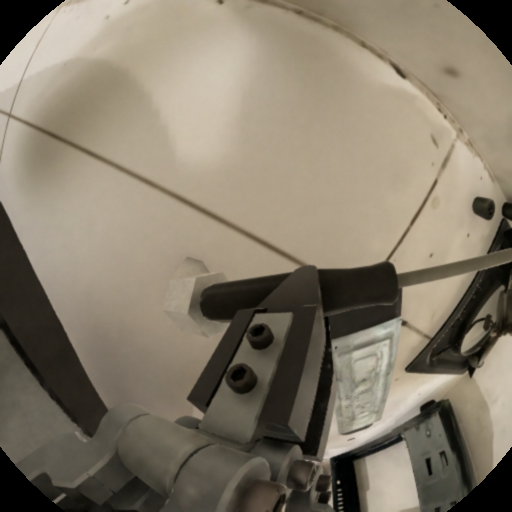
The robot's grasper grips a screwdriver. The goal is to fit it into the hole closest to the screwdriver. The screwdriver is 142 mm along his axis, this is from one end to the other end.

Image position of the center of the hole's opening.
(215, 303)
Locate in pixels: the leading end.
(208, 303)
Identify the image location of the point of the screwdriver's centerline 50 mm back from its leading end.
(315, 293)
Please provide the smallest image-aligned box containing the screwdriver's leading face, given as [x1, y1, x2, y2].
[197, 286, 218, 321]
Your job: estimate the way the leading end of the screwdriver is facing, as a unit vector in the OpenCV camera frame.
[-0.89, 0.17, 0.42]
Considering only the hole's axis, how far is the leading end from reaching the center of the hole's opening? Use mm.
5.8 mm
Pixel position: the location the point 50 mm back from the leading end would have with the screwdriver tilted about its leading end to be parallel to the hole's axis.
(304, 305)
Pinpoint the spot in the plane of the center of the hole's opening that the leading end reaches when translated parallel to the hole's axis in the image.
(201, 303)
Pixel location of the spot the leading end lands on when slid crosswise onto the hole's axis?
(223, 304)
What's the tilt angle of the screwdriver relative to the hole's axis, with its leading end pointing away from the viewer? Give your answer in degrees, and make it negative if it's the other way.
-14.0
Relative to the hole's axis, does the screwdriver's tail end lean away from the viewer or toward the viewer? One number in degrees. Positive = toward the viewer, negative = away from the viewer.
-14.0
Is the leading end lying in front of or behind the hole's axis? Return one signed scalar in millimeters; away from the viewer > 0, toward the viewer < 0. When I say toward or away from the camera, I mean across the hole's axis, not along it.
-9.0
